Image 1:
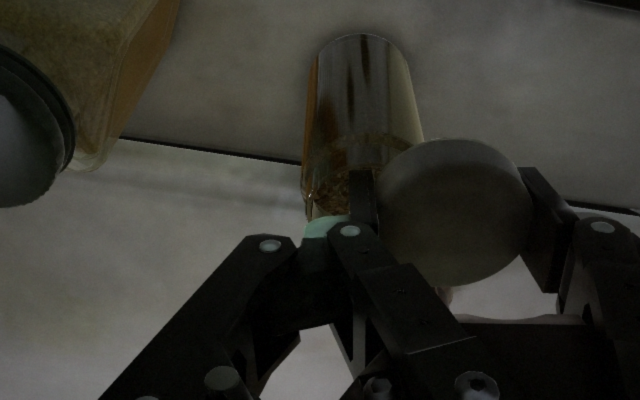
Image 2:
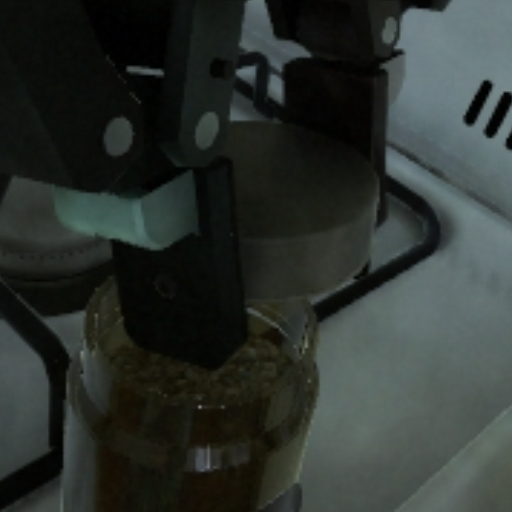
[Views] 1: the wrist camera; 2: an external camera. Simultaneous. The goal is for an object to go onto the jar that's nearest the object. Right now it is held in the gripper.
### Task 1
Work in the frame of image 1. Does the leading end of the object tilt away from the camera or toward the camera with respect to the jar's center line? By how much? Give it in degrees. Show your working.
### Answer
If it were straight, the object would be seen about 43° from end-on
It's seen about 37° from end-on
Its tail end leans 43 - 37 = 6° toward the camera, so its leading end points away from the camera
So: 6° away
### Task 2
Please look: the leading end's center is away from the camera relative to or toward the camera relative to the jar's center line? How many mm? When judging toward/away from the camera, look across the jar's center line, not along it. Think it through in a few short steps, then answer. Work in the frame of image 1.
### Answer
Image 1: leading end at (444, 202), jar at (367, 212)
Image 2: leading end at (257, 232), jar at (206, 319)
Let g be the gap along the axis, d the offset away from image 1's camera, and s the offset to the right in image 1
s ≈ 23.4 mm
In image 1 it looks -1.4 mm out along the axis: 0.68 g + 0.73 d - 0.08 s = -1.4
In image 2 it looks 17.3 mm out along the axis: 0.74 g - 0.27 d + 0.62 s = 17.3
Solving: g = 3.0 mm, d = -2.1 mm
So: 2.1 mm toward
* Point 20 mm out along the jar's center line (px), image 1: (370, 260)
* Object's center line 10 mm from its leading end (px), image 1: (450, 223)
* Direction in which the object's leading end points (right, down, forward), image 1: [0.02, -0.58, 0.82]
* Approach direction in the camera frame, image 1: [0.02, -0.66, 0.75]
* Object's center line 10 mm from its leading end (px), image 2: (260, 188)
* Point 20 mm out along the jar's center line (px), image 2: (219, 227)
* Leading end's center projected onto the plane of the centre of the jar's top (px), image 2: (255, 244)
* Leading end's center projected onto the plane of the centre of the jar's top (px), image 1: (442, 196)
